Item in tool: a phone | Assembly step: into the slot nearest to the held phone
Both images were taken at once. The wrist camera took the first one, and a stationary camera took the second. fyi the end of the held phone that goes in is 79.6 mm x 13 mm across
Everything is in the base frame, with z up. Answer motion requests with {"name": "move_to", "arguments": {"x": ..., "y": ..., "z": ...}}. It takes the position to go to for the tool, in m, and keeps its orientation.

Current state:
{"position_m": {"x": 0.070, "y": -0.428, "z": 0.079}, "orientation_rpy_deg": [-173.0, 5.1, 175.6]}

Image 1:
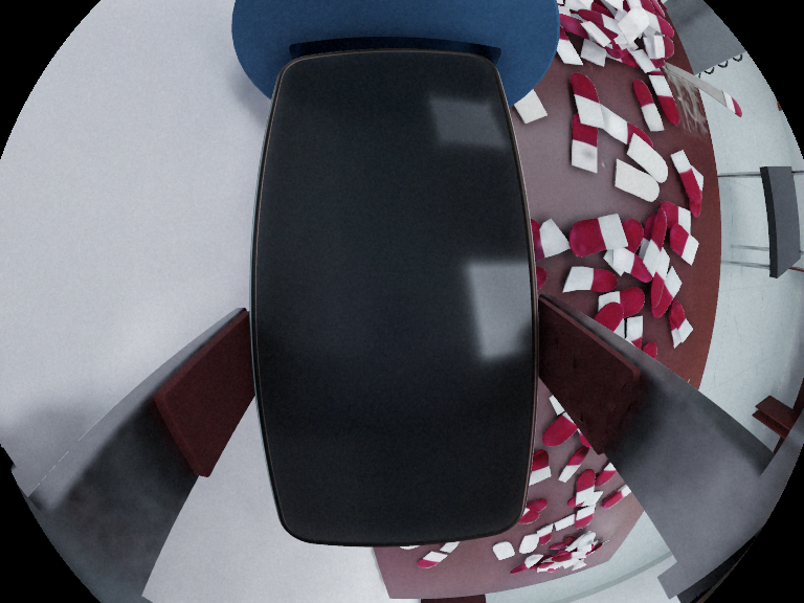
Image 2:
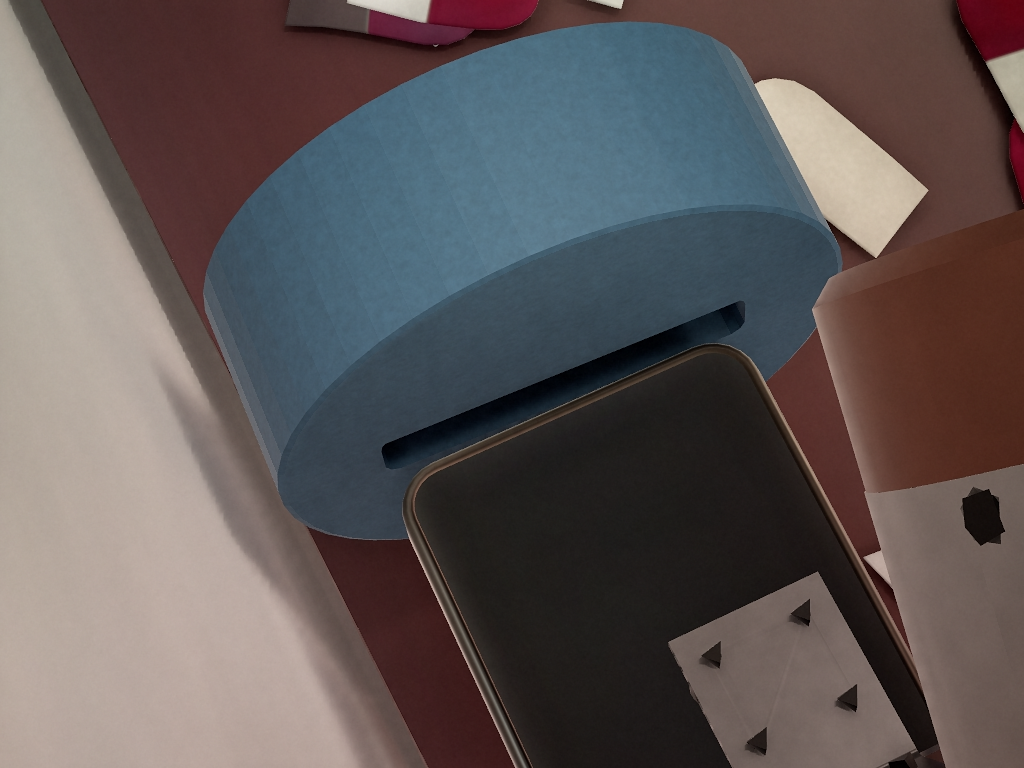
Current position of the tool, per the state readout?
{"x": 0.070, "y": -0.428, "z": 0.079}
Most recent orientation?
[-173.0, 5.1, 175.6]
